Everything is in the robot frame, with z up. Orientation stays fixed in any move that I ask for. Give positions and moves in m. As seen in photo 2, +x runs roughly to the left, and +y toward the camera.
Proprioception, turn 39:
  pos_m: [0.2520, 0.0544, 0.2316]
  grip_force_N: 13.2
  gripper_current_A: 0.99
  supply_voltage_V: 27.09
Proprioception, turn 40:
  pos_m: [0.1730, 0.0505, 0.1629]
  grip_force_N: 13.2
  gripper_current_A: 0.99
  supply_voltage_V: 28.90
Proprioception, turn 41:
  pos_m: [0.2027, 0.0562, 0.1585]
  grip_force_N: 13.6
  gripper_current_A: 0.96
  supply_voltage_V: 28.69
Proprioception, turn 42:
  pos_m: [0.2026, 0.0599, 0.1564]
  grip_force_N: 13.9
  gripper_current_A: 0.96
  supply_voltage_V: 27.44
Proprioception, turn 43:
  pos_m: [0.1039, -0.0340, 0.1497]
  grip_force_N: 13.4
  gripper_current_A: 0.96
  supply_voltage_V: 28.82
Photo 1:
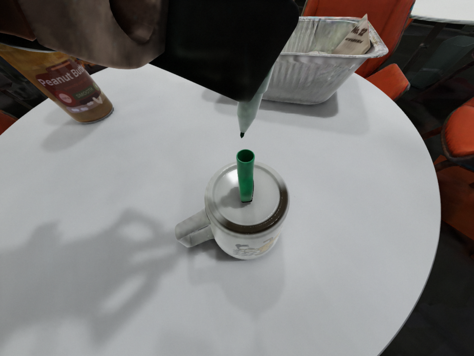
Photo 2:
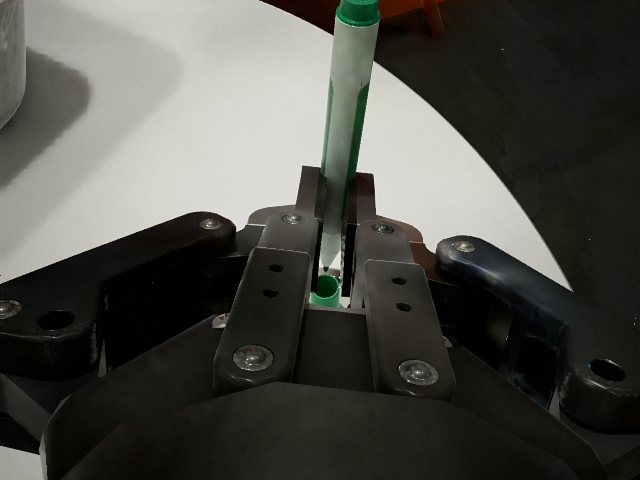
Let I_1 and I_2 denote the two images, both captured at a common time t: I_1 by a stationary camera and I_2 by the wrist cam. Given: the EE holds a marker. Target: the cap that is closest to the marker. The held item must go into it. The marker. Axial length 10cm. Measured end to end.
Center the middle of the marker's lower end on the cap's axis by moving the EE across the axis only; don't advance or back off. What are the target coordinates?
[0.1045, -0.0363, 0.1497]
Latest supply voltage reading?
28.82 V
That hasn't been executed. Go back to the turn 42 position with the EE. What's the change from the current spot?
[0.0987, 0.0939, 0.0067]
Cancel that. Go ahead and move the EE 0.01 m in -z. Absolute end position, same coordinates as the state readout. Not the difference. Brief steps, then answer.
Now at [0.1039, -0.0340, 0.1497]
Move by [0.0000, 0.0000, -0.0100]
x: 0.1039 + 0.0000 = 0.1039
y: -0.0340 + 0.0000 = -0.0340
z: 0.1497 - 0.0100 = 0.1397
So: [0.1039, -0.0340, 0.1397]
